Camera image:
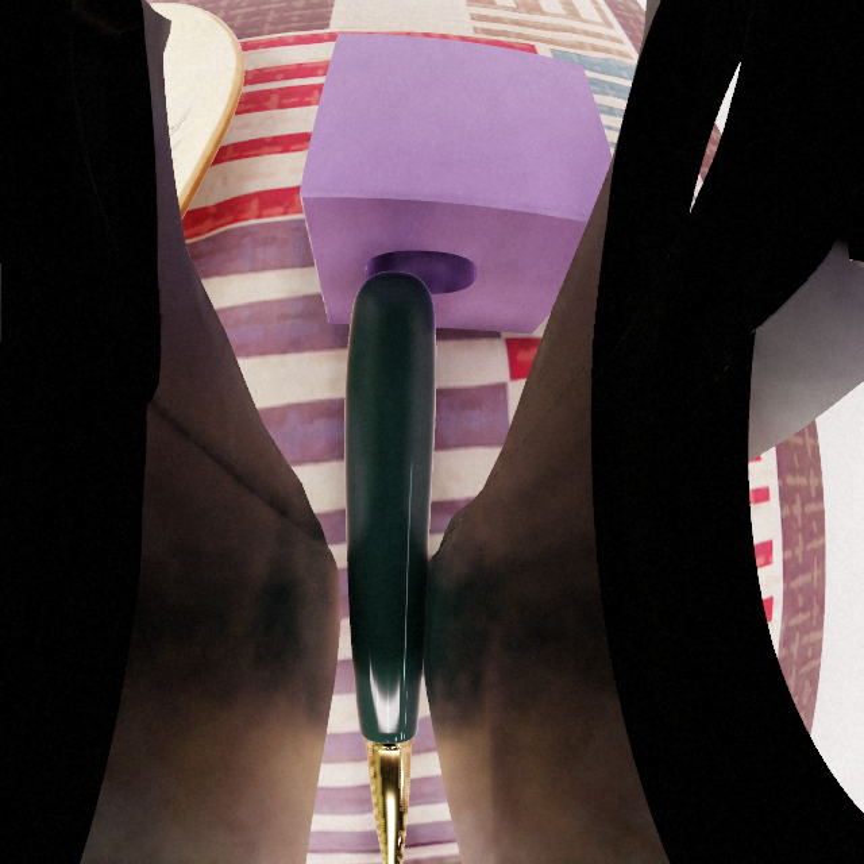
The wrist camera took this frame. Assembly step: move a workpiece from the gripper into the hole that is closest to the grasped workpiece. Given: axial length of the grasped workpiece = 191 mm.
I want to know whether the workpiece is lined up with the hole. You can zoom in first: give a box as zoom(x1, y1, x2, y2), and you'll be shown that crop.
zoom(190, 230, 540, 580)
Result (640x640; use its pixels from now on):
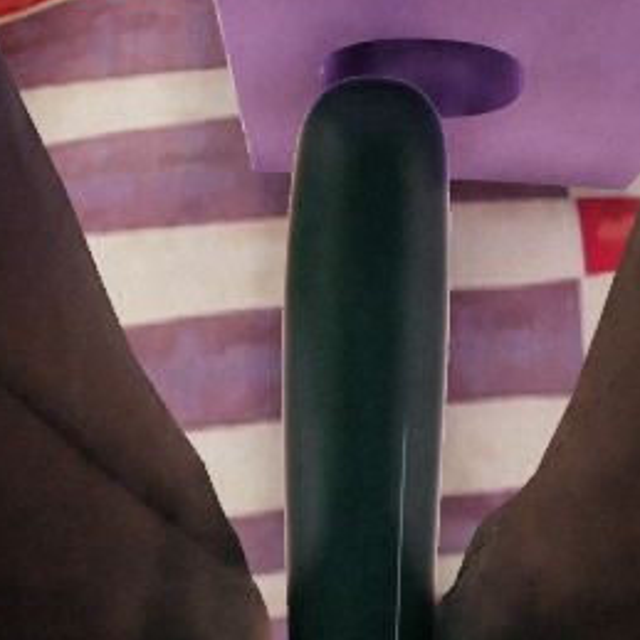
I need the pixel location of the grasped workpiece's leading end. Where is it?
(374, 84)
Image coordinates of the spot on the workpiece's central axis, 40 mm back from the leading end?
(362, 480)
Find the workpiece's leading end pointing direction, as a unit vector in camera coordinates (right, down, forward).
[0.01, -0.99, 0.16]
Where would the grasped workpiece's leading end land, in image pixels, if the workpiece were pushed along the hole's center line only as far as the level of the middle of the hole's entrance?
(375, 82)
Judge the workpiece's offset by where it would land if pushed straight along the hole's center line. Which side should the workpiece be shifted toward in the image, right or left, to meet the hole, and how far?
Right, 4.9 mm
